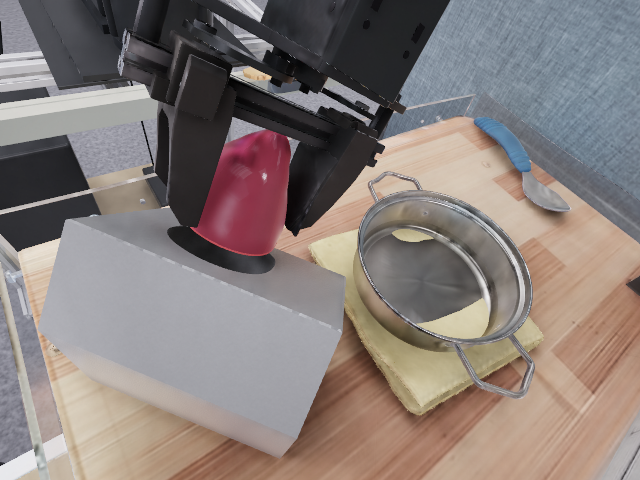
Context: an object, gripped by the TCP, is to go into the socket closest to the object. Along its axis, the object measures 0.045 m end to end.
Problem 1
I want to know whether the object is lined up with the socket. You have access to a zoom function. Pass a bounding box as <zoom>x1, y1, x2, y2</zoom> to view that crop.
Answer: <zoom>120, 130, 320, 330</zoom>
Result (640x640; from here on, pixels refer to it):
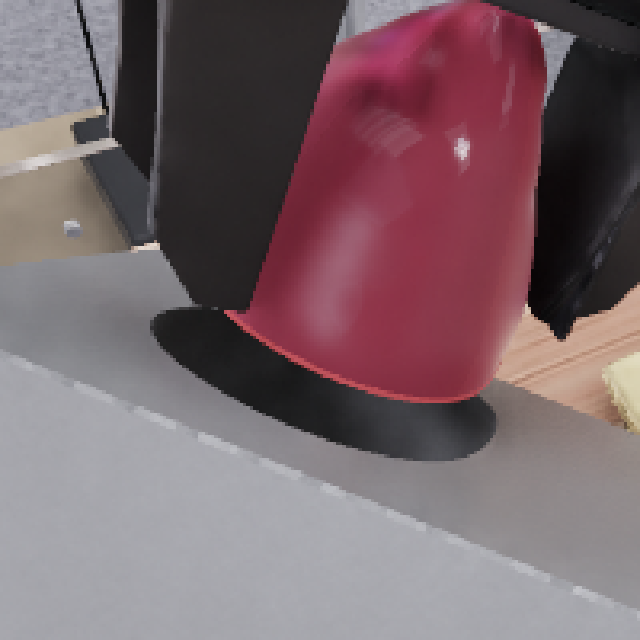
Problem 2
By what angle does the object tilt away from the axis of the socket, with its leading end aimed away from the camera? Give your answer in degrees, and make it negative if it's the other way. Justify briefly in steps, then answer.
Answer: If it were straight, the object would be seen about 77° from end-on
It's seen about 69° from end-on
Its tail end leans 77 - 69 = 8° closer to the camera, so its leading end points farther from the camera
=> 8
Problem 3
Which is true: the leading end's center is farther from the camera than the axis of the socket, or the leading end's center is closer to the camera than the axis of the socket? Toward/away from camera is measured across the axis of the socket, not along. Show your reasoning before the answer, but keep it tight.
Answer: Leading end at [363, 319], socket at [339, 379]
Gap along the axis ≈ 5.8 mm
Pushed straight in, it lands at [348, 359]
Its miss has a component of 22.1 px farther from the camera
Scale that way ≈ 2.16 px/mm
Offset = 22.1 / 2.16 = 10.2 mm
=> Farther
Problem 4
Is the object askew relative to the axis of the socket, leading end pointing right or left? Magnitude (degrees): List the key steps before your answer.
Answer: Leading end at [363, 319]
30 mm back along its center line: [437, 104]
If it were straight, that would be at [438, 100]
The difference has a component of 0.2 px right
At about 8.27 px/mm, that's 0.2 / 8.27 = 0.0 mm
Its tail end leans asin(0.0 / 30) = 0° that way
=> 0 deg
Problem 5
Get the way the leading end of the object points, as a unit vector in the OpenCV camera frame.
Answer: [-0.38, 0.87, 0.31]
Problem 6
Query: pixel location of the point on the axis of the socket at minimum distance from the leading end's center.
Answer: [354, 336]
